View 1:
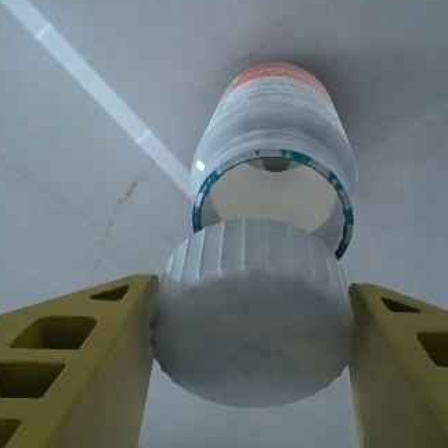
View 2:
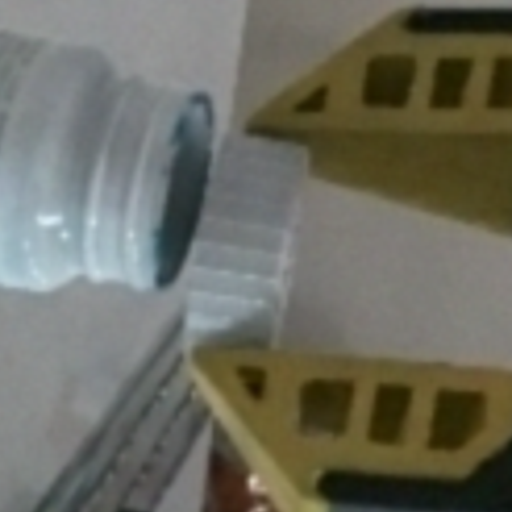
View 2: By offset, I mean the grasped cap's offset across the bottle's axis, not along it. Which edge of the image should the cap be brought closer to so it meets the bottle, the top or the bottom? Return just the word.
top
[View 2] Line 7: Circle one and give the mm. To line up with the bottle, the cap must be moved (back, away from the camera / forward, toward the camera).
Forward, toward the camera, 14 mm
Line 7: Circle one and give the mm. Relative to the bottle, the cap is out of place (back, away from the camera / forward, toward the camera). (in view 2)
Back, away from the camera, 14 mm
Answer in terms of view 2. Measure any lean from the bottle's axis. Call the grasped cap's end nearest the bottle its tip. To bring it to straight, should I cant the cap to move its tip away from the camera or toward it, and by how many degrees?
Tip away from the camera, 5.7°
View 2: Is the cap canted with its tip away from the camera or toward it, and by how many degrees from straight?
Tip toward the camera, 5.7°
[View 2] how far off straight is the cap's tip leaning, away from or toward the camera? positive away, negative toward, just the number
-5.7°
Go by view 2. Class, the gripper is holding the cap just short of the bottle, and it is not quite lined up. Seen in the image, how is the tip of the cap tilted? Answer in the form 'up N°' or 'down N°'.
down 1.8°
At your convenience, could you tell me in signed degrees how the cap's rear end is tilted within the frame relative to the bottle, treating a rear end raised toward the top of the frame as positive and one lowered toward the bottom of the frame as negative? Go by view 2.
+1.8°
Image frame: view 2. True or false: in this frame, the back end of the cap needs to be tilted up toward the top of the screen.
False
